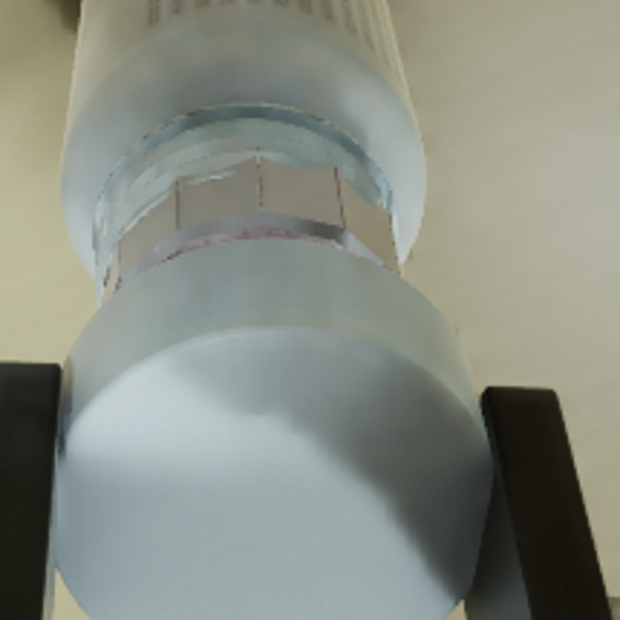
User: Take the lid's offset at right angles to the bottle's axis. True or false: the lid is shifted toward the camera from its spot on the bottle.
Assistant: True
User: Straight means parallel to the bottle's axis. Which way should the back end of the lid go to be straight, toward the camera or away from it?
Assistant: Away from the camera, by 3°.
